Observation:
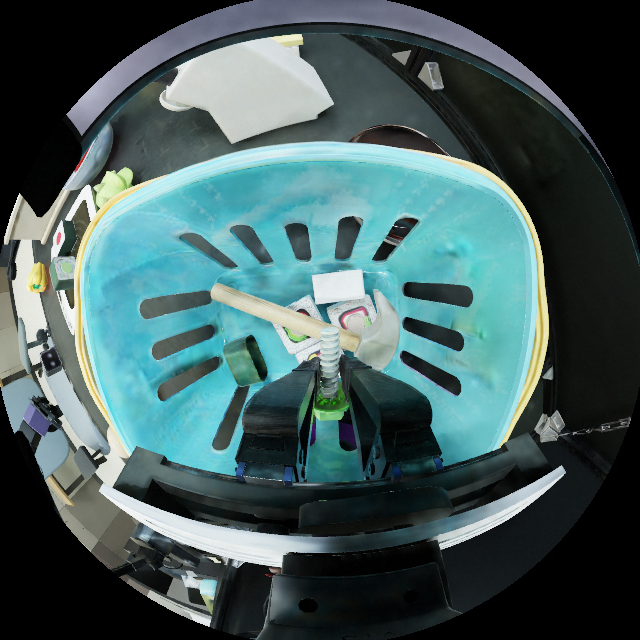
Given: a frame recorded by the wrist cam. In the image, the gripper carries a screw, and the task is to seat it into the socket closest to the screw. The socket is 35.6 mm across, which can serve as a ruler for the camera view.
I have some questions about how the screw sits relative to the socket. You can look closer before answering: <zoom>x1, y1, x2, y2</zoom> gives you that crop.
<zoom>210, 260, 500, 550</zoom>
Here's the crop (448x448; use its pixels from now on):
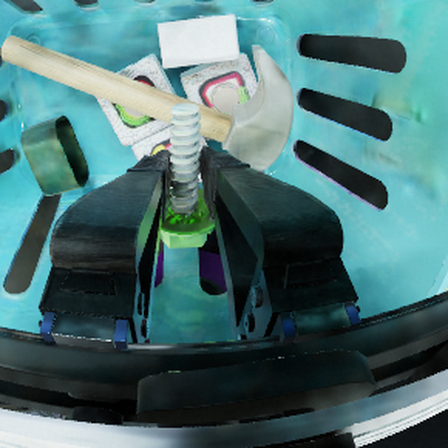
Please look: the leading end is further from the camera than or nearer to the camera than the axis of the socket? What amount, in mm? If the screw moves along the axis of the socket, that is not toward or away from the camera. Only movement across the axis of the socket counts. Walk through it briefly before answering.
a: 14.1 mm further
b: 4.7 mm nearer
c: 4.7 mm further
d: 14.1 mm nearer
Leading end at (183, 230), socket at (189, 298)
Gap along the axis ≈ 56.5 mm
Pushed straight in, it lands at (182, 315)
Its miss has a component of 17.5 px nearer to the camera
Scale that way ≈ 1.24 px/mm
Offset = 17.5 / 1.24 = 14.1 mm
So: d
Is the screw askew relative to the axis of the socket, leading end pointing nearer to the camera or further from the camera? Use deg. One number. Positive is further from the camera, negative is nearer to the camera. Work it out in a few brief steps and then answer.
Leading end at (183, 230)
50 mm back along its center line: (185, 129)
If it were straight, that would be at (184, 122)
The difference has a component of 5.3 px nearer to the camera
At about 0.71 px/mm, that's 5.3 / 0.71 = 7.5 mm
Its tail end leans asin(7.5 / 50) = 9° that way, so its leading end points further from the camera
So: 9
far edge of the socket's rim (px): (189, 278)
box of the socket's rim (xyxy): [157, 278, 221, 320]
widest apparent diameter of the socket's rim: 64 px
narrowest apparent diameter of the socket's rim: 42 px
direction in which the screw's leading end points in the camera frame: [0.01, 0.95, 0.32]
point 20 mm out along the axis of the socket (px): (189, 272)
